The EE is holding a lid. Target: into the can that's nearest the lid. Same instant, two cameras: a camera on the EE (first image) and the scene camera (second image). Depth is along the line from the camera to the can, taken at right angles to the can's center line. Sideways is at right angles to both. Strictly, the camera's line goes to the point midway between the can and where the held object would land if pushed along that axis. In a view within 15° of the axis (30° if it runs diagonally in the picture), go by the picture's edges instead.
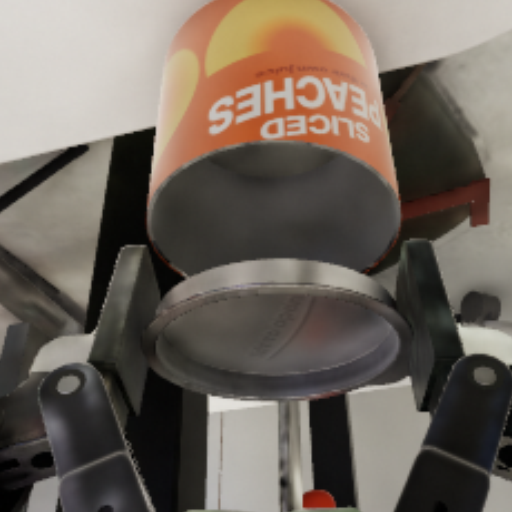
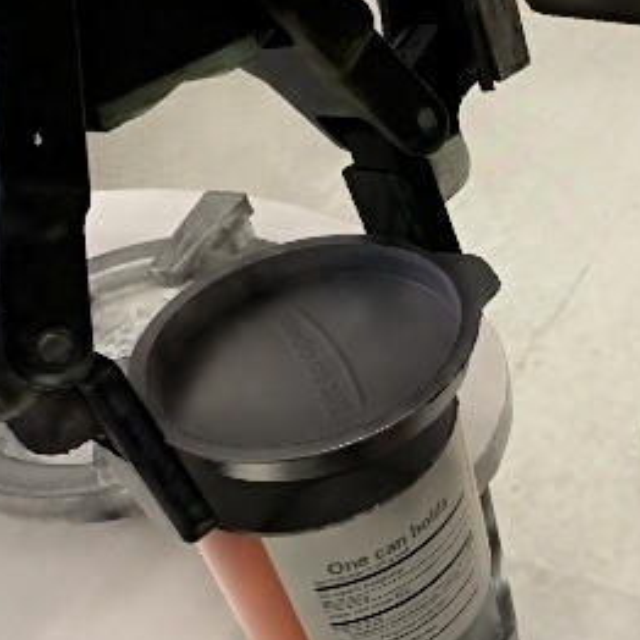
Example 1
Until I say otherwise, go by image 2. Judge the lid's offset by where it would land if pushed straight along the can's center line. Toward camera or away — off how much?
9.8 mm toward the camera.

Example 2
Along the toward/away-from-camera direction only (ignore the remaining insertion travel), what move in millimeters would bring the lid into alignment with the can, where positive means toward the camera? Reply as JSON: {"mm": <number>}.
{"mm": -9.8}

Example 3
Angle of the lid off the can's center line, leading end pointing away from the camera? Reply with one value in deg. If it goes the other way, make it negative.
+1
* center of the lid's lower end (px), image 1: (277, 326)
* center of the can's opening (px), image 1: (274, 232)
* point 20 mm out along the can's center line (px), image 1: (275, 299)
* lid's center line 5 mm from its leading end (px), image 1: (277, 344)
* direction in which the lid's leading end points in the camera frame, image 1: [-0.02, -0.87, 0.50]
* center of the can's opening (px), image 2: (310, 422)
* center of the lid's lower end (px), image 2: (315, 365)
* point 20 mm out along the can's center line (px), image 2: (283, 350)
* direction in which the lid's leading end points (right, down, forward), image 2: [0.10, 0.70, 0.71]
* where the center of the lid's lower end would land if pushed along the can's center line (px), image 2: (343, 443)
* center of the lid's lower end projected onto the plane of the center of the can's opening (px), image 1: (275, 257)

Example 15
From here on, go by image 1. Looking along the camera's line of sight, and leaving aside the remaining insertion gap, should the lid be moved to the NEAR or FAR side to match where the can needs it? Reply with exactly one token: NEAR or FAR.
NEAR
